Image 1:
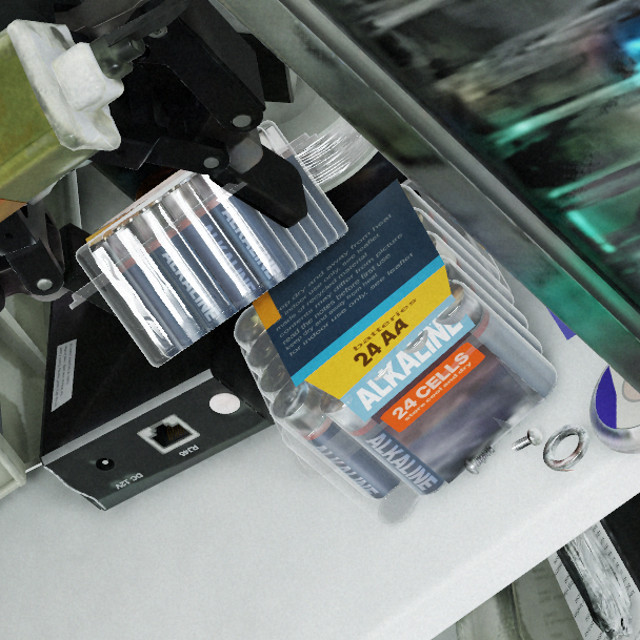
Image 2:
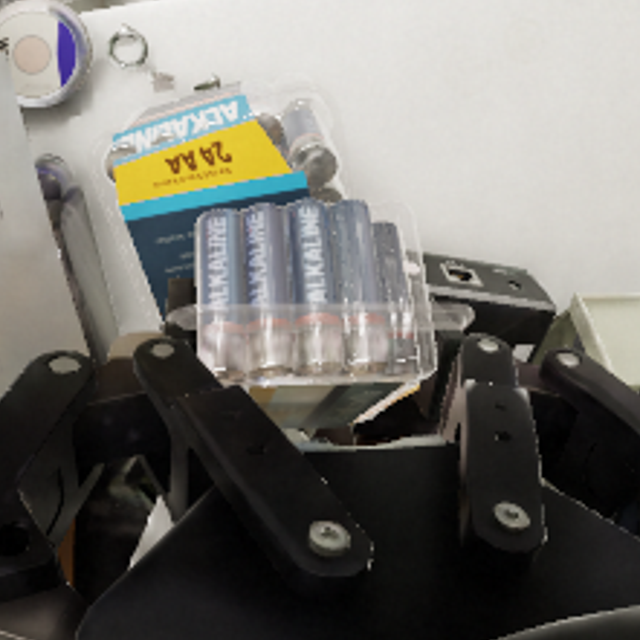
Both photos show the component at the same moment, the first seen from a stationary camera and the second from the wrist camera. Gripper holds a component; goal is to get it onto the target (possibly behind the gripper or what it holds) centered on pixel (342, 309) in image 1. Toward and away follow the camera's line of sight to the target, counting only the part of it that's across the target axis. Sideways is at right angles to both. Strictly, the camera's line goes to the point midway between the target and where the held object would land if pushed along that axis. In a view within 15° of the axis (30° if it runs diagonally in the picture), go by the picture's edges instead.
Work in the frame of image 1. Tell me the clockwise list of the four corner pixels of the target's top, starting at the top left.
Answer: (226, 322), (396, 174), (465, 295), (287, 449)
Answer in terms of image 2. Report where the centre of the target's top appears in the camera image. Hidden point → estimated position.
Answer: (237, 227)
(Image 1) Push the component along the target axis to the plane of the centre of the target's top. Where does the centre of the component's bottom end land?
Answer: (302, 341)
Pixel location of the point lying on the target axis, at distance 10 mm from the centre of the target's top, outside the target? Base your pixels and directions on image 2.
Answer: (237, 241)
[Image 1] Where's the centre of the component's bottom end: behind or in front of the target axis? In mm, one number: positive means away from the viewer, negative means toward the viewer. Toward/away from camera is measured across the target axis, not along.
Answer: 4.9
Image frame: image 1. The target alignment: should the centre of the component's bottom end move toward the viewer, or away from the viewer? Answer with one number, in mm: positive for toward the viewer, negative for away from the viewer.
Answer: 4.9
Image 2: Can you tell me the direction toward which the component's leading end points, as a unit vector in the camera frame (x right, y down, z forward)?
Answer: [-0.01, -0.94, 0.33]
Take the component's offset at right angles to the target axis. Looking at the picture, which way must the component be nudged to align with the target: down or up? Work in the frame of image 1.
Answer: Up
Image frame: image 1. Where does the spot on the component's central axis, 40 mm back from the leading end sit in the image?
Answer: (177, 191)
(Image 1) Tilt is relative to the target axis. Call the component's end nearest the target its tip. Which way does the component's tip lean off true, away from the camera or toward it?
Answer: Toward
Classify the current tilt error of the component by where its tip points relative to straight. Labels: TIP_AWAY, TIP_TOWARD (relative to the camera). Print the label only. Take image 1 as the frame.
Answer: TIP_TOWARD
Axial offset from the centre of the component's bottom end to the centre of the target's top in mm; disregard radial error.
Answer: 23.9 mm
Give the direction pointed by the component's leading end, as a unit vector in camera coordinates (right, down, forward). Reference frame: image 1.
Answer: [0.58, 0.82, 0.04]
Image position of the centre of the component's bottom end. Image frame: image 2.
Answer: (293, 255)
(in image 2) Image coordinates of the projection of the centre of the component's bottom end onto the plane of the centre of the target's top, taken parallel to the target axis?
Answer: (287, 220)
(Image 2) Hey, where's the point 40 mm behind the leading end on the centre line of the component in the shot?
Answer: (302, 393)
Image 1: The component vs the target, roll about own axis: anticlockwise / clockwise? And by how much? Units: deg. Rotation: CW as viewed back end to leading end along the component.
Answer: clockwise, 16°
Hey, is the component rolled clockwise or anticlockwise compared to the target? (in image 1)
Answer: clockwise
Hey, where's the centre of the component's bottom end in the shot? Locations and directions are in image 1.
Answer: (253, 299)
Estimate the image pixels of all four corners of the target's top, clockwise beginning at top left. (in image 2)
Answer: (96, 154), (325, 97), (361, 297), (165, 335)
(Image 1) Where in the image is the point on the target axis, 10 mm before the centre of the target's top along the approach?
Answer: (322, 291)
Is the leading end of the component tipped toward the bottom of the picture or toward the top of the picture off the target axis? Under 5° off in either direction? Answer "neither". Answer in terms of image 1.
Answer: down
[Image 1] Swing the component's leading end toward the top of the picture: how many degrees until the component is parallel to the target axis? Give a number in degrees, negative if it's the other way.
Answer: 13
